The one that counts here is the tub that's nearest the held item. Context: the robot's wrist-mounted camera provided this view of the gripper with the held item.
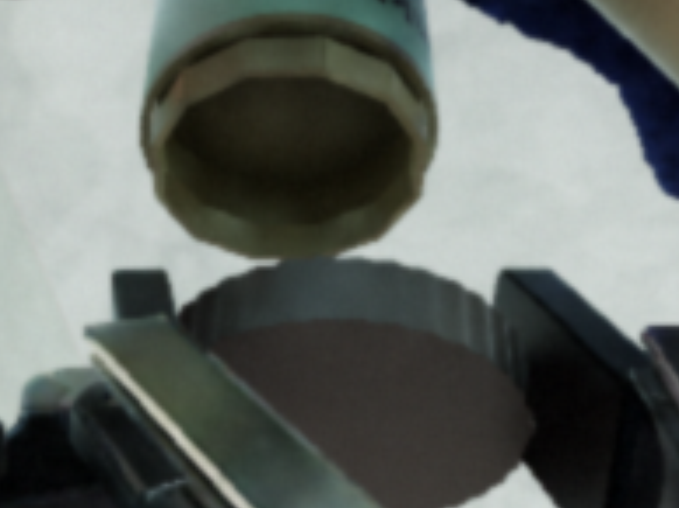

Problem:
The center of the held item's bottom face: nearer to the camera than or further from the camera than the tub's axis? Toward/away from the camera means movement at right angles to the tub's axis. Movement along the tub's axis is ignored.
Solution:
further

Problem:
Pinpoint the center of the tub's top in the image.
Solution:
(285, 173)

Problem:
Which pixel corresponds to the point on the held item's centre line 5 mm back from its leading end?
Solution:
(336, 403)

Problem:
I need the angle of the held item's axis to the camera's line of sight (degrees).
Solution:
54.2°

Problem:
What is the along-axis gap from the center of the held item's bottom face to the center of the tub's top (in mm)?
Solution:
34.9 mm

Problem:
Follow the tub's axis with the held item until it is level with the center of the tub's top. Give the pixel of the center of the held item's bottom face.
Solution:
(331, 189)

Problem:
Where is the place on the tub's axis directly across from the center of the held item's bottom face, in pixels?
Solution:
(283, 356)
